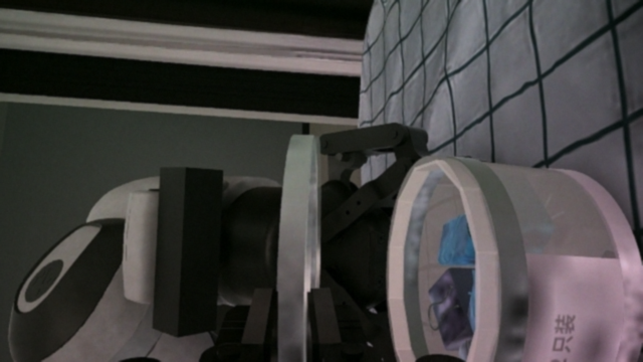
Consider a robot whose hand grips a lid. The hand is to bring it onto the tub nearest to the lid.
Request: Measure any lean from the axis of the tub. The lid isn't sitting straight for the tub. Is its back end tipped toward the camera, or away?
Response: Away
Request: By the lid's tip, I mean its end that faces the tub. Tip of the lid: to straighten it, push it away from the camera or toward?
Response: Away
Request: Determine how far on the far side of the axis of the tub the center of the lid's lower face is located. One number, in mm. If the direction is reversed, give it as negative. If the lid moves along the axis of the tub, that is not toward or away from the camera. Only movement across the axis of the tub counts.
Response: -7.2
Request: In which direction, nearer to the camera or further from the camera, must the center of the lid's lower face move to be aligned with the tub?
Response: Further
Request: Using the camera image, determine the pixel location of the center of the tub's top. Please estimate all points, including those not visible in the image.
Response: [423, 277]
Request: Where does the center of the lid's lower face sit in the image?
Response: [316, 273]
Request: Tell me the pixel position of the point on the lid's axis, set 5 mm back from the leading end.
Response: [303, 273]
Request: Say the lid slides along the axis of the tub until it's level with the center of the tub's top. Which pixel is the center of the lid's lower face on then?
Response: [430, 276]
